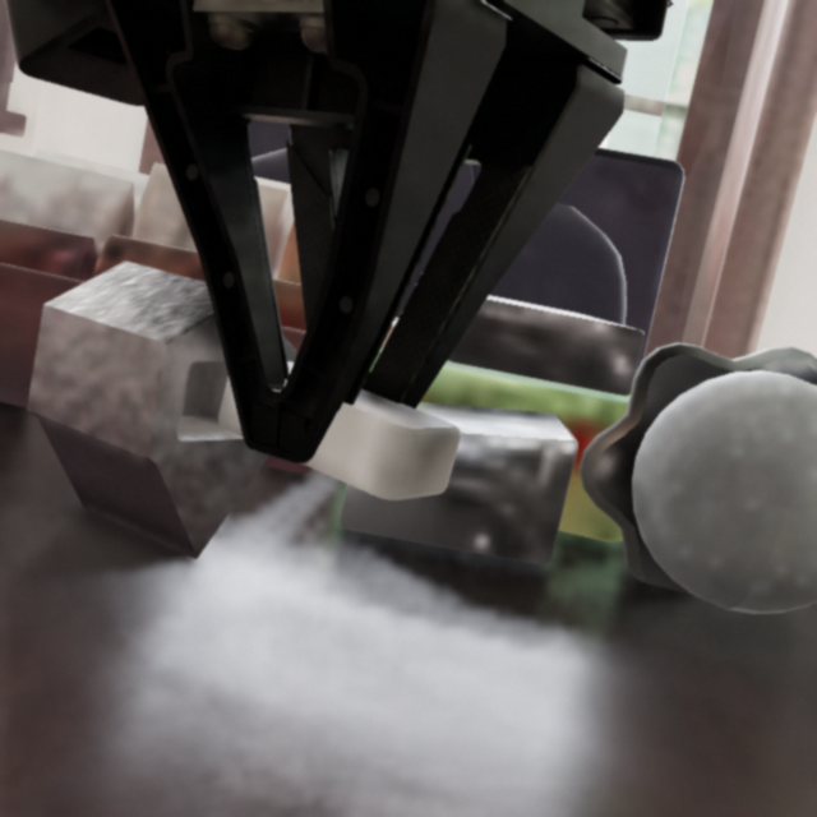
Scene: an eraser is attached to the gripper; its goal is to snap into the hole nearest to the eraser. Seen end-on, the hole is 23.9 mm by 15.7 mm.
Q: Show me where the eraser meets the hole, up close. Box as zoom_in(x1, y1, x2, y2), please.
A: zoom_in(110, 120, 560, 570)
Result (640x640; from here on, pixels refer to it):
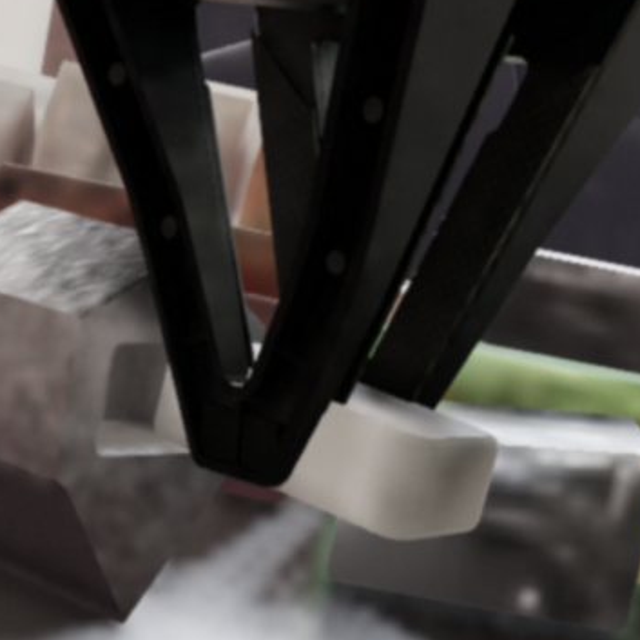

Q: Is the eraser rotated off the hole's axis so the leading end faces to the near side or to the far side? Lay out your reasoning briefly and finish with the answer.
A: If it were straight, the eraser would be seen about 49° from end-on
It's seen about 52° from end-on
Its tail end leans 52 - 49 = 3° to the far side, so its leading end points to the near side
Final answer: near side

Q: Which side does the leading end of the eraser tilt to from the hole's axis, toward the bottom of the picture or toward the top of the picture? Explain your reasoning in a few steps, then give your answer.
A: Leading end at (202, 384)
30 mm back along its center line: (377, 456)
If it were straight, that would be at (377, 442)
The difference has a component of 13.3 px toward the bottom of the picture
At about 7.99 px/mm, that's 13.3 / 7.99 = 1.7 mm
Its tail end leans asin(1.7 / 30) = 3° that way, so its leading end points toward the top of the picture
Final answer: up

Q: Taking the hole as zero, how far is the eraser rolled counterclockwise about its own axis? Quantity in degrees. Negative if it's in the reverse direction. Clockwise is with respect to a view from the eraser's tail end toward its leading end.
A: -1
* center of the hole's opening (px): (166, 399)
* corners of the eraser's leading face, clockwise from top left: (166, 335), (258, 340), (235, 429), (143, 431)
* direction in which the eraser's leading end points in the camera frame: [-0.80, -0.31, 0.51]
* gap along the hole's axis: 5.8 mm
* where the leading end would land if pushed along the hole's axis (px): (172, 374)
